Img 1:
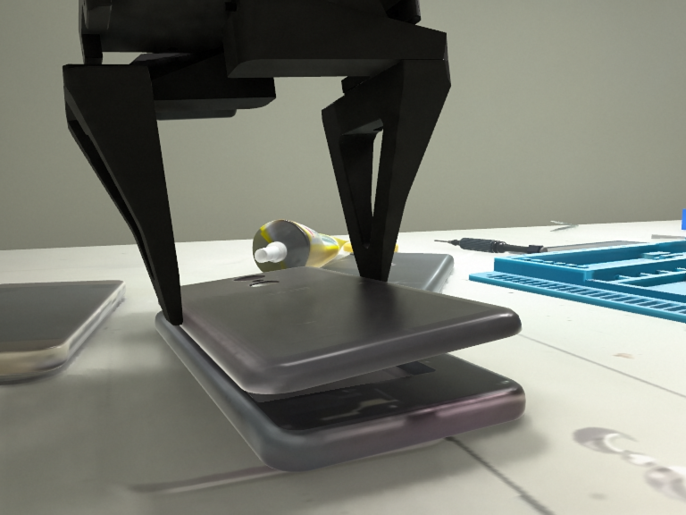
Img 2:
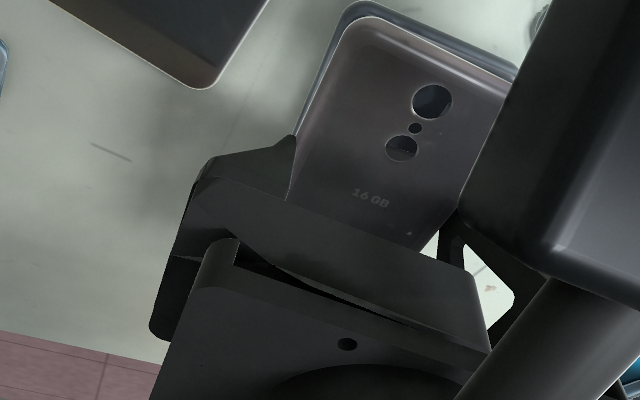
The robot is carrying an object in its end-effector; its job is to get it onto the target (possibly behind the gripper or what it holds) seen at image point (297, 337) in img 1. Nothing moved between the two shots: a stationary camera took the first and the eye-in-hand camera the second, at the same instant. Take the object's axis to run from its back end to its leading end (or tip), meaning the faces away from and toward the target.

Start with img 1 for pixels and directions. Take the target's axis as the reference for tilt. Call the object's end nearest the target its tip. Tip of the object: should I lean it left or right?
Left.
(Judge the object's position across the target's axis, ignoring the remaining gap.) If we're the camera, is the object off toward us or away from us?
toward us
